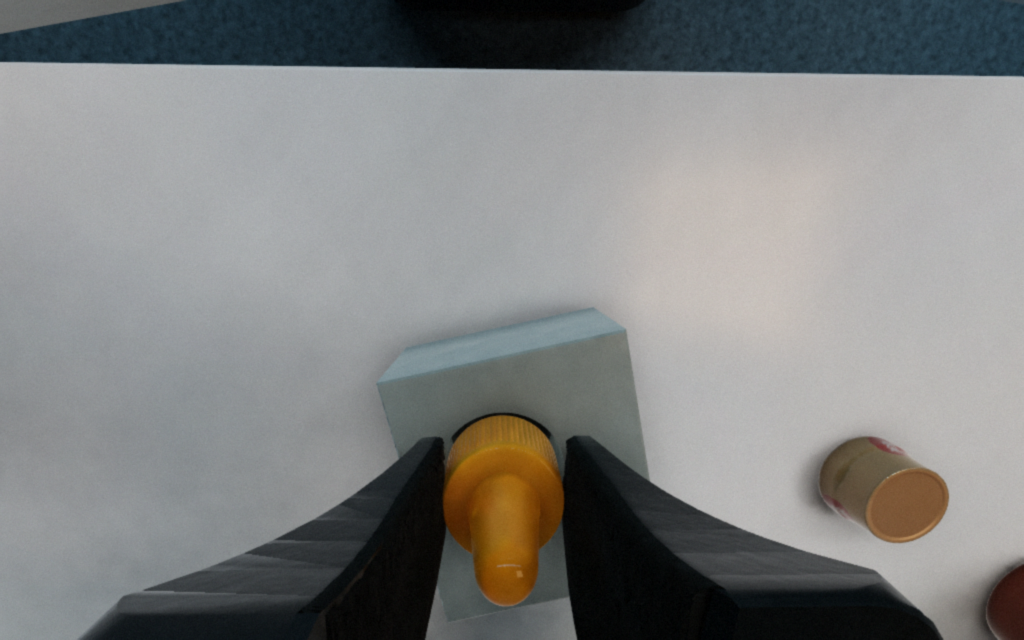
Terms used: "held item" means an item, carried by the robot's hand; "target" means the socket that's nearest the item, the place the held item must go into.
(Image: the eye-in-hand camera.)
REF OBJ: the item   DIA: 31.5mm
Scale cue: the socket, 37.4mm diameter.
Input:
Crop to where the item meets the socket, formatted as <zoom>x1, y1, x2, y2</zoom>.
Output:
<zoom>270, 190, 720, 640</zoom>
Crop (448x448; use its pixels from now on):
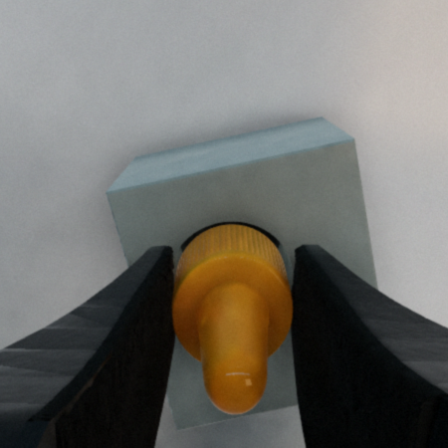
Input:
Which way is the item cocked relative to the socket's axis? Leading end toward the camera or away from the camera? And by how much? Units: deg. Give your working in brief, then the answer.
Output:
Leading end at [231, 276]
30 mm back along its center line: [233, 340]
If it were straight, that would be at [233, 355]
The difference has a component of 14.0 px toward the camera
At about 4.07 px/mm, that's 14.0 / 4.07 = 3.4 mm
Its rear end leans asin(3.4 / 30) = 7° that way, so its leading end points away from the camera
So: 7° away
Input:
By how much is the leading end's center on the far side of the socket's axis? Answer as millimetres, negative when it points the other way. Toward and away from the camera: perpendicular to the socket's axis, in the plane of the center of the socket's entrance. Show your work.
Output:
Leading end at [231, 276], socket at [231, 279]
Gap along the axis ≈ 4.2 mm
Pushed straight in, it lands at [230, 268]
Its miss has a component of 11.0 px toward the camera
Scale that way ≈ 3.01 px/mm
Offset = 11.0 / 3.01 = 3.7 mm
So: -3.7
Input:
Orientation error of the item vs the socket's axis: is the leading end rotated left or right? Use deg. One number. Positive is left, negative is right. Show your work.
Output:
Leading end at [231, 276]
30 mm back along its center line: [233, 340]
If it were straight, that would be at [233, 355]
The difference has a component of 0.9 px right
At about 4.67 px/mm, that's 0.9 / 4.67 = 0.2 mm
Its rear end leans asin(0.2 / 30) = 0° that way
So: 0
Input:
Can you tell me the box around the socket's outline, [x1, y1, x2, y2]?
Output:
[169, 221, 292, 333]
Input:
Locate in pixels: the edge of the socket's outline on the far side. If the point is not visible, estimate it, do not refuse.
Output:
[233, 333]
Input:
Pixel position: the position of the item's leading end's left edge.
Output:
[176, 278]
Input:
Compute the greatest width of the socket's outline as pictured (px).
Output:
124
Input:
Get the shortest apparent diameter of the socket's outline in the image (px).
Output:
111
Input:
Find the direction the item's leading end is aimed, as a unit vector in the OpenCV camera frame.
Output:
[-0.04, -0.08, 1.00]
